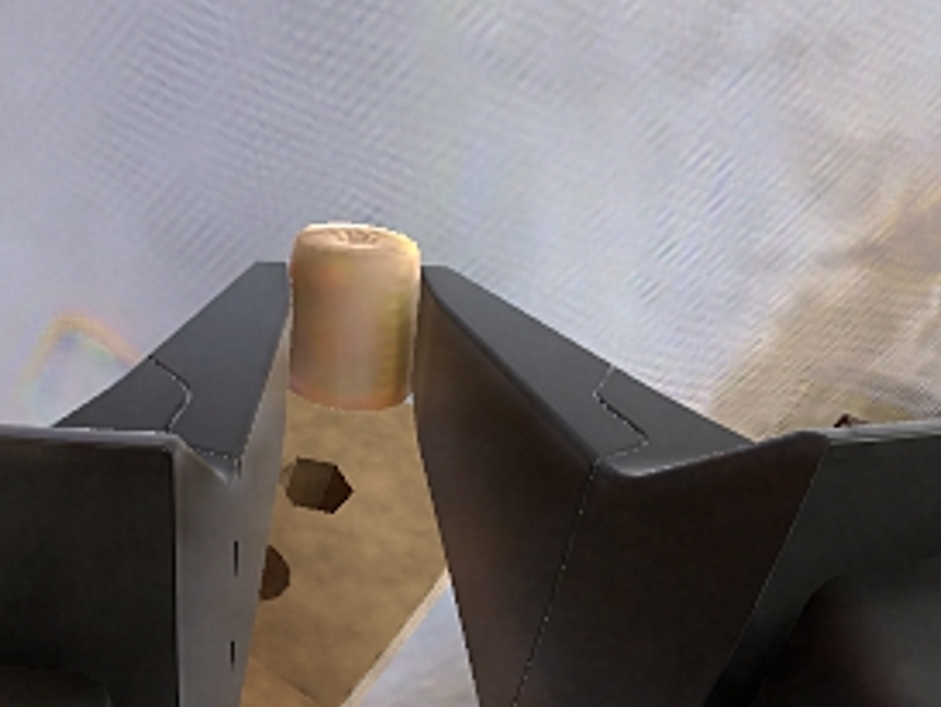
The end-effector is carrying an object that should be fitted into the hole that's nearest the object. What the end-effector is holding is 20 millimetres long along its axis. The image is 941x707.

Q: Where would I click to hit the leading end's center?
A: (344, 386)

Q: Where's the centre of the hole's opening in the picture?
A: (233, 561)

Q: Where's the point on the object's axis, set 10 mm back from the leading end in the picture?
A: (350, 313)

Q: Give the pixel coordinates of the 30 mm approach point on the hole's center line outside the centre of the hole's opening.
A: (279, 414)

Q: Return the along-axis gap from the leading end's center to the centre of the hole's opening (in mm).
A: 35.1

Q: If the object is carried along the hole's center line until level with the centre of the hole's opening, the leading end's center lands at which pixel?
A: (281, 562)

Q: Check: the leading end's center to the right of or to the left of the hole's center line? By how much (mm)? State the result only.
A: 6.6 mm right

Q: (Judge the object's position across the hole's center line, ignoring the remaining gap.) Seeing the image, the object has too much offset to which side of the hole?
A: The right

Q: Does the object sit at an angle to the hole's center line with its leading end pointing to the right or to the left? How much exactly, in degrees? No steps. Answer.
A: 12° right

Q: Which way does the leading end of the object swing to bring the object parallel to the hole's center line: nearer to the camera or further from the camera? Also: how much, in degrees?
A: 7° further

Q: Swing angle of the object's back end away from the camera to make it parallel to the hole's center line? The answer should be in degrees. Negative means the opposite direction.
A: -7

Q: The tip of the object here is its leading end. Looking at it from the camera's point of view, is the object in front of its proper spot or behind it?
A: behind

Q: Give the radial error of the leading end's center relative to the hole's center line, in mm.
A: 7.2
